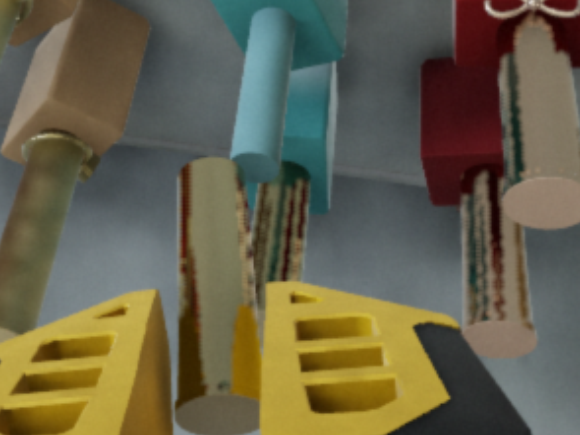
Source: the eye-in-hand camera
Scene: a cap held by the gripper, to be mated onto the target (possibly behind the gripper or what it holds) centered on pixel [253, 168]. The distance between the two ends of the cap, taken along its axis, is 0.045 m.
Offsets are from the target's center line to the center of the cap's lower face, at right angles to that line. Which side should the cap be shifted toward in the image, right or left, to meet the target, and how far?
Right, 7 mm
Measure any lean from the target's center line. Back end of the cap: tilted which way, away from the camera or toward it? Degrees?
Toward the camera, 2°
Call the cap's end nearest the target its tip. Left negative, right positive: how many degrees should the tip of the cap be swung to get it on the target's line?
10°
